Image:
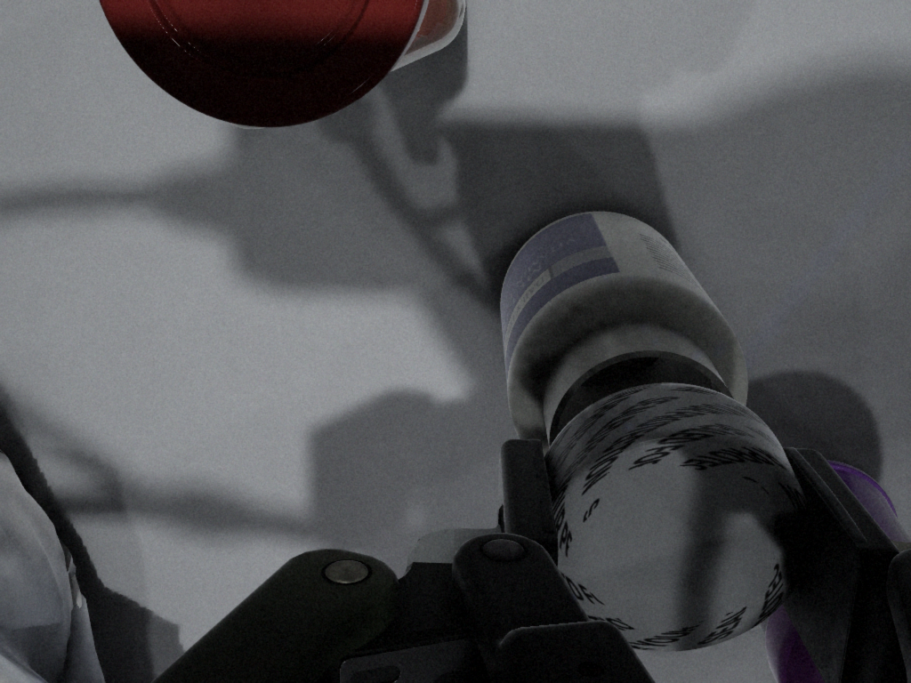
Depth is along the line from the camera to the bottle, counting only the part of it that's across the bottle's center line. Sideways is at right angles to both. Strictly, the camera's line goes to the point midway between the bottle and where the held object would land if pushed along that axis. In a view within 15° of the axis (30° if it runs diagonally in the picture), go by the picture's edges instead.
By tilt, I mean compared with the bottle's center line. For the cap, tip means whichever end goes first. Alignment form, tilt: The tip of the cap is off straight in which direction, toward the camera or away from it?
The tip is off straight by 6° toward the camera.
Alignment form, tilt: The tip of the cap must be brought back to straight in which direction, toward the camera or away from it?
The tip must be brought back 6° away from the camera.
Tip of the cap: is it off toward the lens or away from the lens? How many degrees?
Toward the lens, 6°
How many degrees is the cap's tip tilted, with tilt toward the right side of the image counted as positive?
3°
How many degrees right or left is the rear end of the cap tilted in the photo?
3° left.
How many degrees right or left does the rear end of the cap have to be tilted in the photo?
3° right.
